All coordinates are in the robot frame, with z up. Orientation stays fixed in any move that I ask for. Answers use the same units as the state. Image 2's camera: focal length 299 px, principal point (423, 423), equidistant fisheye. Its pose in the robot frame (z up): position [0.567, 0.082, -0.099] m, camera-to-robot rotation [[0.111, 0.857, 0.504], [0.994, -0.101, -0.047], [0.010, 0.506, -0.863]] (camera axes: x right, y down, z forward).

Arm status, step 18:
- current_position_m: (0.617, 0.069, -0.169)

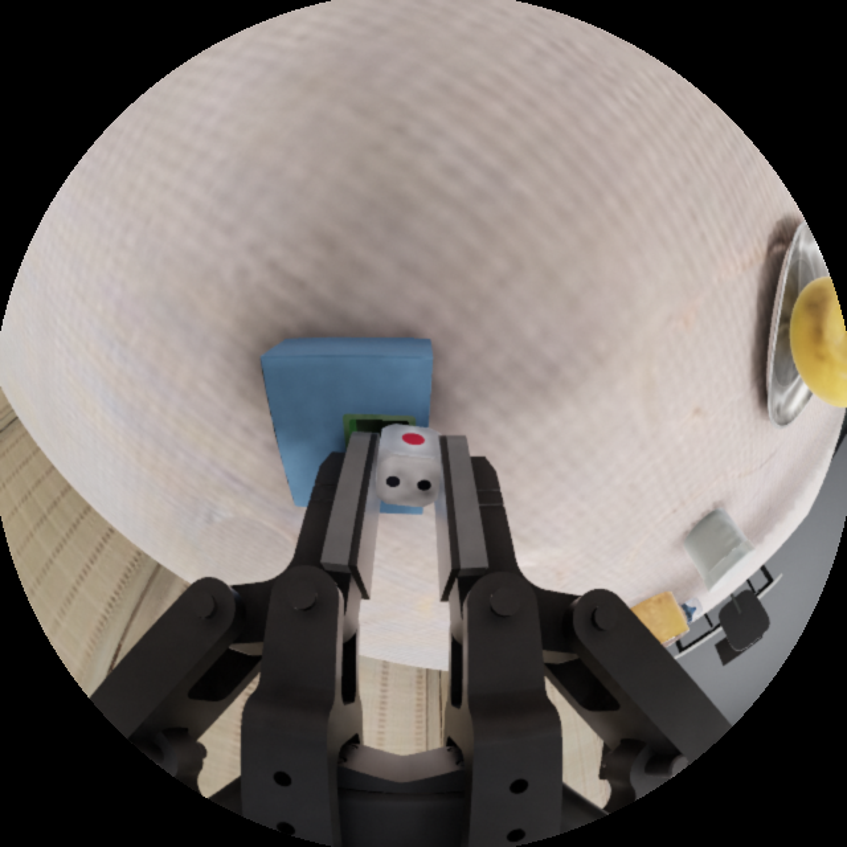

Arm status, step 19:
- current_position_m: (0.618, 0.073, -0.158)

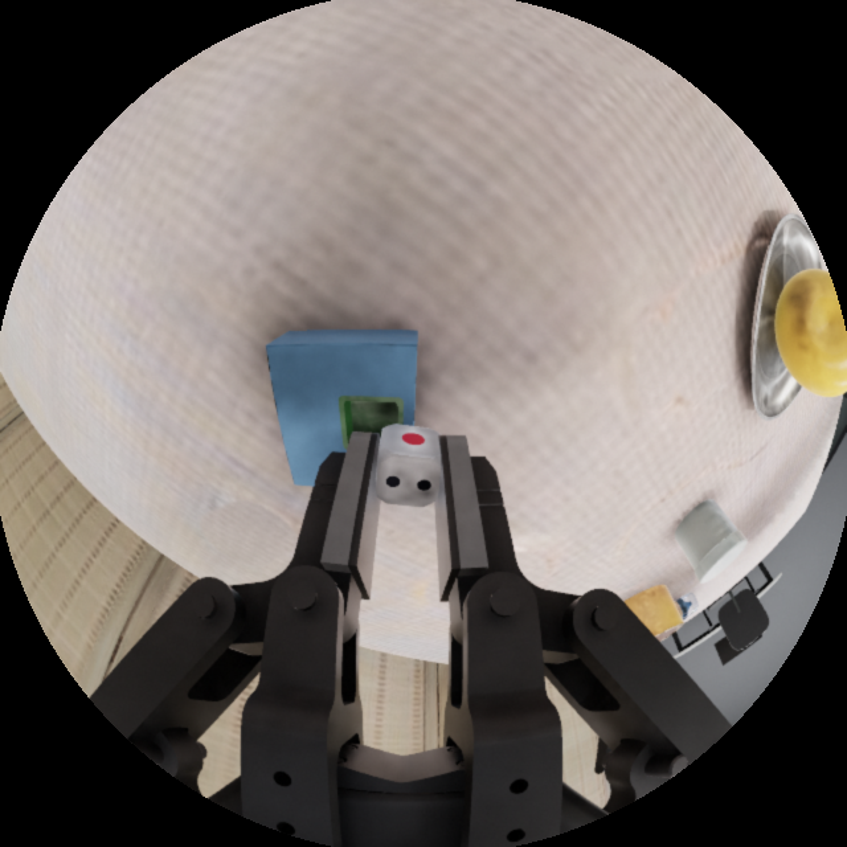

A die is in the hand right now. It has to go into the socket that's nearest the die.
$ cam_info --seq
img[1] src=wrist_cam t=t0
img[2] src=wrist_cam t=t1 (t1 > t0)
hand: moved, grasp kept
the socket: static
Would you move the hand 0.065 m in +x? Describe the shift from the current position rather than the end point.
(0.065, 0.000, 0.000)
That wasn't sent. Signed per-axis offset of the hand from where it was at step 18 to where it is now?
(0.001, 0.004, 0.011)
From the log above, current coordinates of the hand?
(0.618, 0.073, -0.158)
